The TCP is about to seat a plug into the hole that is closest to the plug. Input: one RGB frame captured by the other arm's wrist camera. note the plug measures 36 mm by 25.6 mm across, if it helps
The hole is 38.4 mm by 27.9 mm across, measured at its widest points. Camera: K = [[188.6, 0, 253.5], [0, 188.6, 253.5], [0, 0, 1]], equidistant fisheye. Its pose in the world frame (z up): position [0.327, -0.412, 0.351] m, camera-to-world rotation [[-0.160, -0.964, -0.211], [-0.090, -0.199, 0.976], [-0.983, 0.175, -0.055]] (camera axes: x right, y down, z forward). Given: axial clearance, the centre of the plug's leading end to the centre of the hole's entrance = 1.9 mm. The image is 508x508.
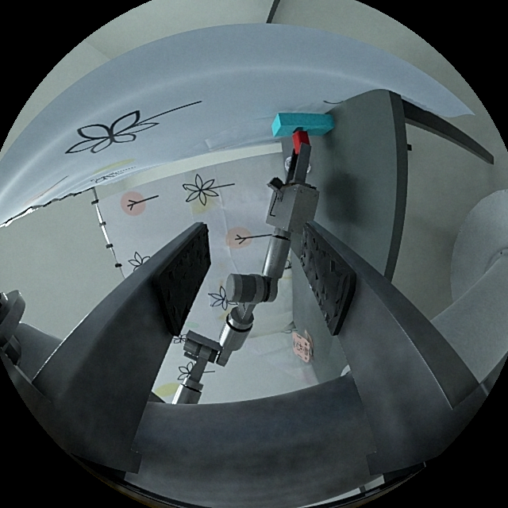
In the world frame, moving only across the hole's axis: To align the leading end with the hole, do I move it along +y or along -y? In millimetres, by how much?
Unclear from this view: probably between 29.0 mm -y and 10.0 mm -y. A closer look or another angle would help.
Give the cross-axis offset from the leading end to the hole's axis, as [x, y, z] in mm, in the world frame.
[-0.8, -15.1, 2.0]
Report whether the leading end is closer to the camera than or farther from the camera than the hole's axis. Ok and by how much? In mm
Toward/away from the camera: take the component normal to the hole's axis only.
Can't tell exactly from this view: somewhere between 10.0 mm farther and 37.0 mm farther. I'd look again from closer, or from another side.
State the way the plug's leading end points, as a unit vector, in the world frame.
[1.00, -0.07, 0.02]
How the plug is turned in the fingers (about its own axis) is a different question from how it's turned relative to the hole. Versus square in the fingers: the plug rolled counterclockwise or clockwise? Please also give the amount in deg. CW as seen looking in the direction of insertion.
Unclear from this view: probably between 9° clockwise and 21° counterclockwise. A closer look or another angle would help.
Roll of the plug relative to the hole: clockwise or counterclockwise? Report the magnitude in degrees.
Hard to tell from this view: somewhere between 28° clockwise and 1° counterclockwise. I'd look again from closer, or from another side.
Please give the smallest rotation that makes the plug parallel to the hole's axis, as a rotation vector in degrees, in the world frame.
[0, 1, 1]
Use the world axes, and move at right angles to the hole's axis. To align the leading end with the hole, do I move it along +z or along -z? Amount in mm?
Unclear from this view: probably between 2.0 mm -z and 8.0 mm +z. A closer look or another angle would help.
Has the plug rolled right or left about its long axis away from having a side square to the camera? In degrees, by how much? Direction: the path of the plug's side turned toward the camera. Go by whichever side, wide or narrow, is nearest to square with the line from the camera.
Hard to tell from this view: somewhere between 5° right and 34° right. A closer look or another angle would help.
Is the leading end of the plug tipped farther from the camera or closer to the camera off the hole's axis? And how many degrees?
Closer, 1°
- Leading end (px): x=299, y=133
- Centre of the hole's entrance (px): x=300, y=130
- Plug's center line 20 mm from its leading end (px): x=301, y=141
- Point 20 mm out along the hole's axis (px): x=302, y=138
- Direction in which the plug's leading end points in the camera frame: [-0.17, -0.94, -0.28]
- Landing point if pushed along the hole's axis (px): x=299, y=132
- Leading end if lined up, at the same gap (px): x=300, y=130
